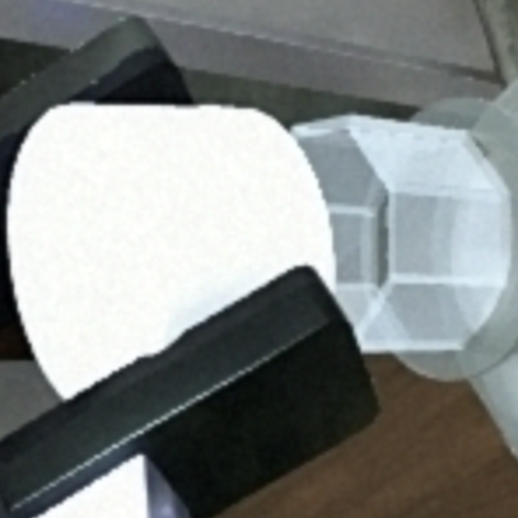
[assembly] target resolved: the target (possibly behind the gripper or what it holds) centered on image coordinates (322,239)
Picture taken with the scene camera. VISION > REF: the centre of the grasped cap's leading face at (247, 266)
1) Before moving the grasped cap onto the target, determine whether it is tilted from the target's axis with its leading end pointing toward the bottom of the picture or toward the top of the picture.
Up

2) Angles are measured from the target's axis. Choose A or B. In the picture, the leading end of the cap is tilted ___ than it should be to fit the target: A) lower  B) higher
B

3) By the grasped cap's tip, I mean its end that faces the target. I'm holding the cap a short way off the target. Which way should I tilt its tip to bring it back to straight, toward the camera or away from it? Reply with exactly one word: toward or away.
away

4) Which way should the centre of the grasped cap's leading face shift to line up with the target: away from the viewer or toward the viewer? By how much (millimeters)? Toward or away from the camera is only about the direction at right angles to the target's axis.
Toward, 2.3 mm

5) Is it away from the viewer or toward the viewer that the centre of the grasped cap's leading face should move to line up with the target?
Toward
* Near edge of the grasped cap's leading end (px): (336, 273)
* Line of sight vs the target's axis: 50°
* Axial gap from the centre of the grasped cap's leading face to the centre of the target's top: 8.7 mm
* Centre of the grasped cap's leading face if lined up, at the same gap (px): (260, 235)
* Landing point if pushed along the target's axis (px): (308, 269)
